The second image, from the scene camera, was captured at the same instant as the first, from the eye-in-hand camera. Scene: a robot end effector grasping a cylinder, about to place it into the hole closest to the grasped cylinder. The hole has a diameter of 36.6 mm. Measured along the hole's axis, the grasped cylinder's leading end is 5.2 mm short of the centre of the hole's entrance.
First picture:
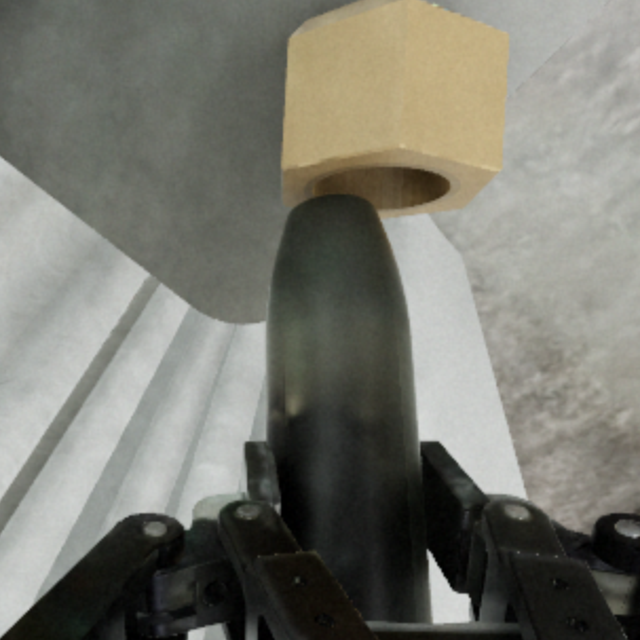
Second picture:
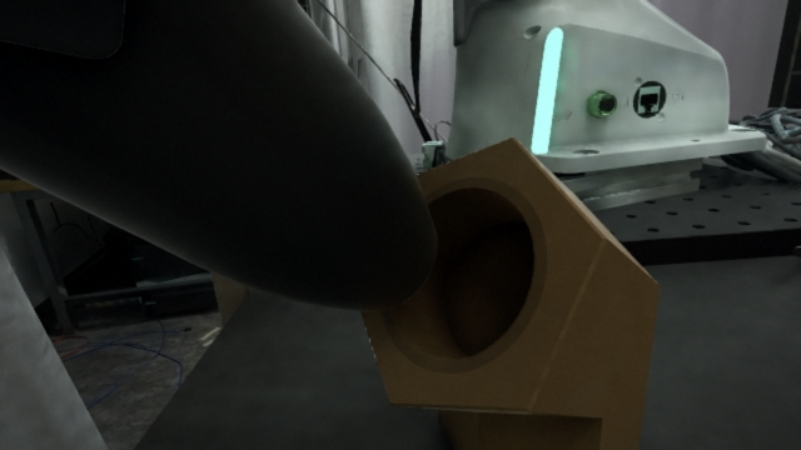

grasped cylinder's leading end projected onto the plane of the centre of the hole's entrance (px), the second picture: (405, 266)
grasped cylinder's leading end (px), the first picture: (330, 212)
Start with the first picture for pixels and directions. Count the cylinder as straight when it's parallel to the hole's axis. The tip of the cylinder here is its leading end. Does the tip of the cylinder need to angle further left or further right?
Further right
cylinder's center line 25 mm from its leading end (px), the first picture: (334, 295)
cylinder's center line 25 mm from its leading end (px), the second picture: (317, 200)
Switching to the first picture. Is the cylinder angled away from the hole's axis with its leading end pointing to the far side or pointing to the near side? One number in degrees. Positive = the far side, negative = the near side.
12
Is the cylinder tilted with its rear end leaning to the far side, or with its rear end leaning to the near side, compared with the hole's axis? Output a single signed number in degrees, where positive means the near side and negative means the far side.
12
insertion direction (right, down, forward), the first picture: [0.06, -1.00, 0.00]
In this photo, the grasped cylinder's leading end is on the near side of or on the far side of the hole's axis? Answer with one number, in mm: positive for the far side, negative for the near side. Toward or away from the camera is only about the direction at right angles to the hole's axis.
2.8
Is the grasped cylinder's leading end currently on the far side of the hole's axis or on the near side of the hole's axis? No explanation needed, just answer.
far side
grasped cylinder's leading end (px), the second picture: (389, 260)
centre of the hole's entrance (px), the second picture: (451, 269)
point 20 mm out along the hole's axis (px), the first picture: (375, 263)
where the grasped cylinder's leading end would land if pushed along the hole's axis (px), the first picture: (331, 194)
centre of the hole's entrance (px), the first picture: (379, 190)
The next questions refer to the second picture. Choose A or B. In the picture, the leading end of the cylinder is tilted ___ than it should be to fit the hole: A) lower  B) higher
A
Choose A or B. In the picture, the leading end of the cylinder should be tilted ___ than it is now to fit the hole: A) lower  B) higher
B
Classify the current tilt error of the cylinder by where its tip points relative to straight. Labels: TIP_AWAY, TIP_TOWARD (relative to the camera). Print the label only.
TIP_AWAY
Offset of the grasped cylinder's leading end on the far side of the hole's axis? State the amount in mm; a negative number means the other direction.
12.9
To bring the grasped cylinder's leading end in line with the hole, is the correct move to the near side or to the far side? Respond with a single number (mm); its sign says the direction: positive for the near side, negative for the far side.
12.9
